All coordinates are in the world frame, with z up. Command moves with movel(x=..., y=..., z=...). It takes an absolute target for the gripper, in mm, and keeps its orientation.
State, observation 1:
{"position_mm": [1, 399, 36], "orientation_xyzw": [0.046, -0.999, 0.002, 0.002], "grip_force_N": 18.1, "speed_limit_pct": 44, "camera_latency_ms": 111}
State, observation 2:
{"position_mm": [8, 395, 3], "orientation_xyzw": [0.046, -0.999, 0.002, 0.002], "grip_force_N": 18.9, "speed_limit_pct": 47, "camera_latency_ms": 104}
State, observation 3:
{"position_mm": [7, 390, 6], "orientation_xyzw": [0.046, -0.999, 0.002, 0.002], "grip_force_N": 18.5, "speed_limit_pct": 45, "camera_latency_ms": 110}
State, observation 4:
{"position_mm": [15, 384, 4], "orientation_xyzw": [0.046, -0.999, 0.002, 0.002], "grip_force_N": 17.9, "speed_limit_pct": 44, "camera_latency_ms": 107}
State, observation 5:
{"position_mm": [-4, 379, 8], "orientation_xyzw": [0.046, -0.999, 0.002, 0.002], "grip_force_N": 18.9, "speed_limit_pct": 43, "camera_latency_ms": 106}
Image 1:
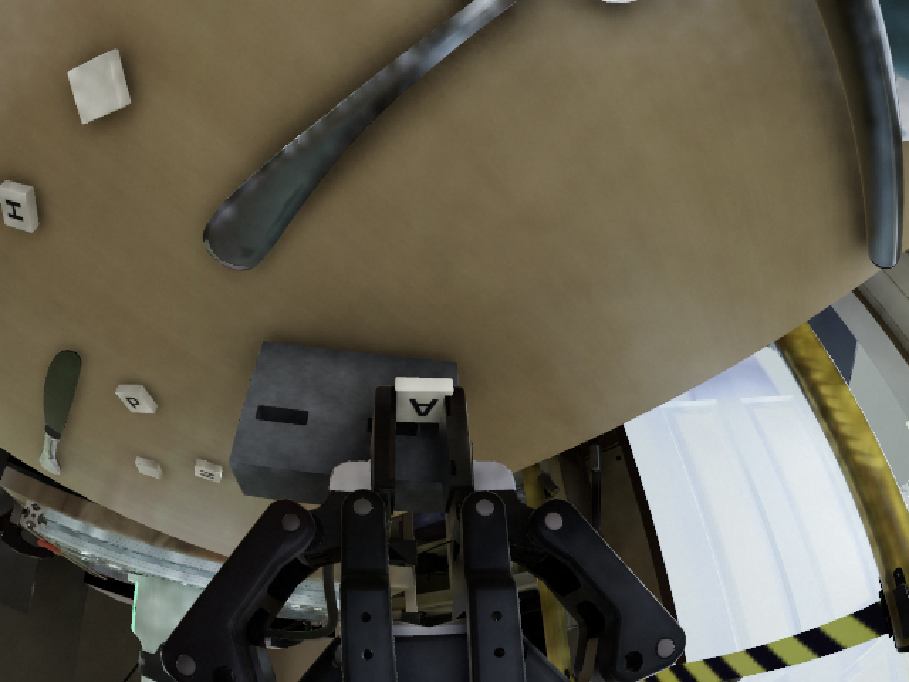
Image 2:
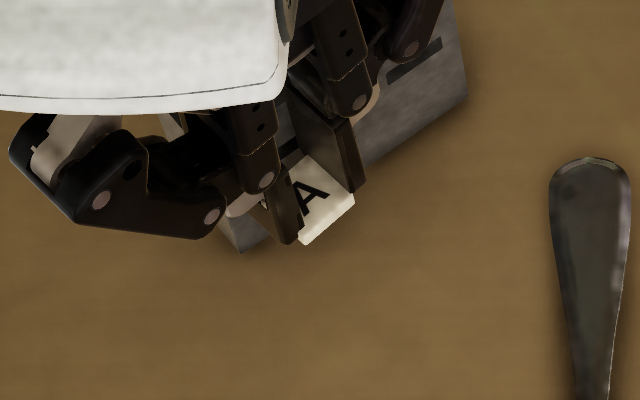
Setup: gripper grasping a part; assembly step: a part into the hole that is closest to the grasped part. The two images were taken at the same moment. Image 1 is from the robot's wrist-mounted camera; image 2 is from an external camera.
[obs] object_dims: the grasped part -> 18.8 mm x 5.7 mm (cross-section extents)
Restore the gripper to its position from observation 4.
movel(x=15, y=384, z=4)
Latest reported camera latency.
106 ms
